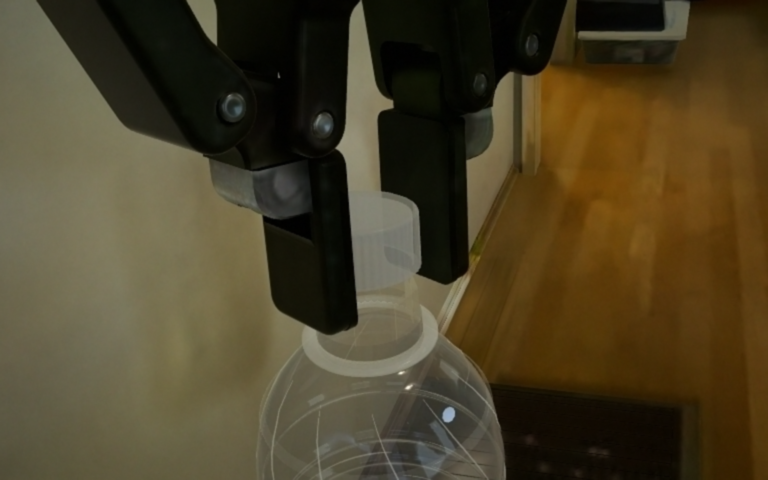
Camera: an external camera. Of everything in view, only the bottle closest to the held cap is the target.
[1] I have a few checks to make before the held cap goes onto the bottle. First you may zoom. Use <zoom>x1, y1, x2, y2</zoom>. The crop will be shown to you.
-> <zoom>240, 130, 470, 360</zoom>
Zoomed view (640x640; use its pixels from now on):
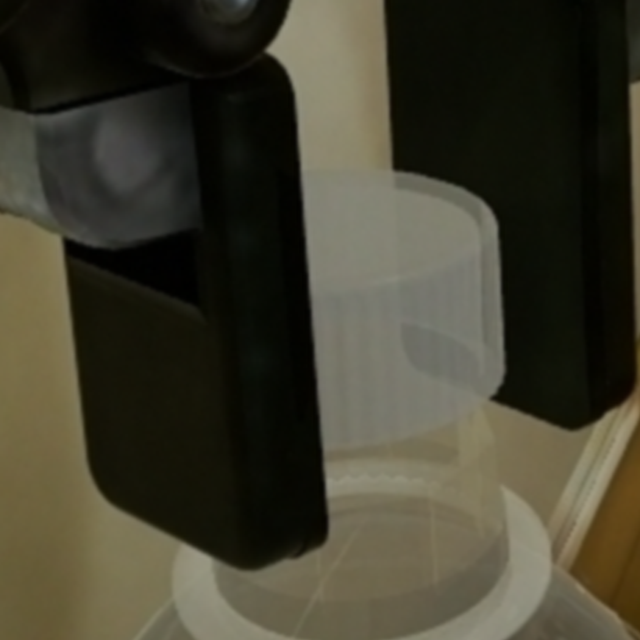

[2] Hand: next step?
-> Tilt the held cap's upper end 7° toward the camera, pivoting on its leading end. Shift the held cap 1.6 mm right and 1.5 mm toward the camera. Then slide it straight on.

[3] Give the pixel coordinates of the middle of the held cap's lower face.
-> (325, 376)

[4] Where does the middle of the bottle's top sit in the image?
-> (350, 431)

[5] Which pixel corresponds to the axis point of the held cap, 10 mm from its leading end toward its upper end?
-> (318, 261)

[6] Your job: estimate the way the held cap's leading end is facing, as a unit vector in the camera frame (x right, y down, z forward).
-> [0.04, 0.93, 0.36]

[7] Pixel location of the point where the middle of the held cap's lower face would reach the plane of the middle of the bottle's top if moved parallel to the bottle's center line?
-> (329, 424)
